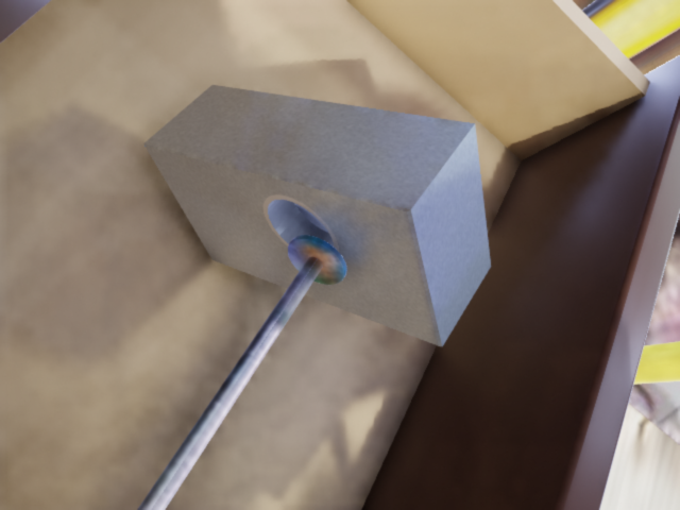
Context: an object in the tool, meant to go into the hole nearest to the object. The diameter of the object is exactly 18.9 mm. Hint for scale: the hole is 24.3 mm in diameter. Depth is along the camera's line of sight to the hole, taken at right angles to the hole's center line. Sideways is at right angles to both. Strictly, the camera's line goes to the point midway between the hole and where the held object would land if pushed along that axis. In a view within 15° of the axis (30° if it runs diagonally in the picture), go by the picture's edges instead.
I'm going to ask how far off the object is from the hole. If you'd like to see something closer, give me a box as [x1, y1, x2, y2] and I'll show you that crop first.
[50, 80, 410, 440]
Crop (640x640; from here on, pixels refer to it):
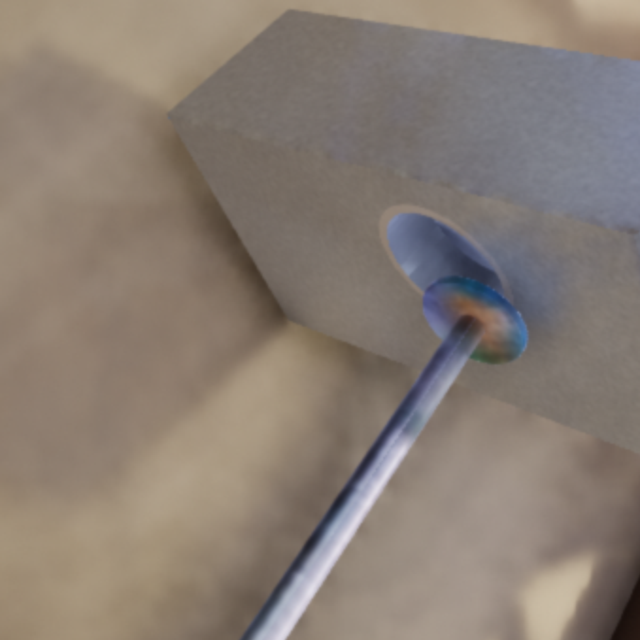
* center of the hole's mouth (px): [445, 267]
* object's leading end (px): [477, 317]
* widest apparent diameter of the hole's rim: 144 px
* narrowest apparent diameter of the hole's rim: 68 px
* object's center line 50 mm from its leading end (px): [310, 567]
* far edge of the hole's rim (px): [425, 293]
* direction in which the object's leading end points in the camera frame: [0.44, -0.68, 0.58]
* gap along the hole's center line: 4.9 mm
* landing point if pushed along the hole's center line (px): [493, 296]
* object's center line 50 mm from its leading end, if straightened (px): [280, 560]
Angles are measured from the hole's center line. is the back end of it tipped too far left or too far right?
right
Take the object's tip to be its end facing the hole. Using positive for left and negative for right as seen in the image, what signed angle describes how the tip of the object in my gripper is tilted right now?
4°
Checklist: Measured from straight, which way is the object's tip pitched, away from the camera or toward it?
The tip is pitched 8° away from the camera.
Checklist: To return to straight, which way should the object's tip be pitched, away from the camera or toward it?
The tip should be pitched 8° toward the camera.
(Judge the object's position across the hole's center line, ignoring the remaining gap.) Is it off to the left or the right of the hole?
right
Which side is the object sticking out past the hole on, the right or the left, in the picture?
right
